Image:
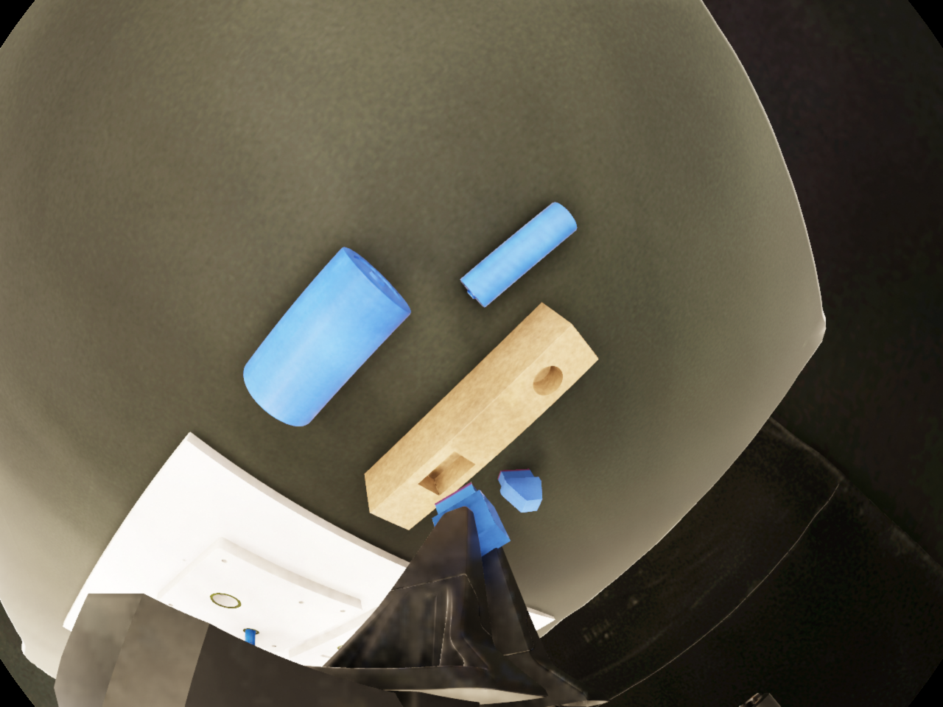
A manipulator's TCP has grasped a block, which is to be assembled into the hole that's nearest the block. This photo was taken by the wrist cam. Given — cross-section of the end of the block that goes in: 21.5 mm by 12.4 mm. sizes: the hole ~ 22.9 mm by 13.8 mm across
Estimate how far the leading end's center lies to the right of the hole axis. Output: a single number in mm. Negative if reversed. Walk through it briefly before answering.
Leading end at (457, 498), hole at (446, 474)
Gap along the axis ≈ 16.8 mm
Pushed straight in, it lands at (446, 470)
Its miss has a component of 1.6 px to the right
Scale that way ≈ 2.31 px/mm
Offset = 1.6 / 2.31 = 0.7 mm
Final answer: 0.7
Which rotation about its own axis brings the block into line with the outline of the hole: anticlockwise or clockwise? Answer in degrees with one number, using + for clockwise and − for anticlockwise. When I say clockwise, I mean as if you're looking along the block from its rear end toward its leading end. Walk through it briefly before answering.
Across its leading end, its midline runs from (439, 509) to (475, 487)
Matched to the hole, that would run from (443, 511) to (472, 485)
So it's rolled about 14° clockwise
Final answer: -14
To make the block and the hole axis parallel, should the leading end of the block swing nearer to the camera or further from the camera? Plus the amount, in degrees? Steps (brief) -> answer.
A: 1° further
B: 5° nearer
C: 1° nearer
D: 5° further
If it were straight, the block would be seen about 50° from end-on
It's seen about 45° from end-on
Its rear end leans 50 - 45 = 5° nearer to the camera, so its leading end points further from the camera
Final answer: B
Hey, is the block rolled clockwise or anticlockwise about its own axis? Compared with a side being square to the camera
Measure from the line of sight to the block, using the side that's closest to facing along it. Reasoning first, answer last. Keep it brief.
Across its leading end, its midline runs from (439, 509) to (475, 487)
Square to the camera, that would run from (437, 505) to (477, 490)
So it's rolled about 15° anticlockwise
Final answer: Anticlockwise
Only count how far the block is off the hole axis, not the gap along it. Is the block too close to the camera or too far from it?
Too close
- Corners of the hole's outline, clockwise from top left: (417, 484), (454, 450), (475, 464), (439, 495)
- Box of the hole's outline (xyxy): [417, 450, 475, 495]
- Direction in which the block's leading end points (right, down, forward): [-0.28, -0.36, 0.89]
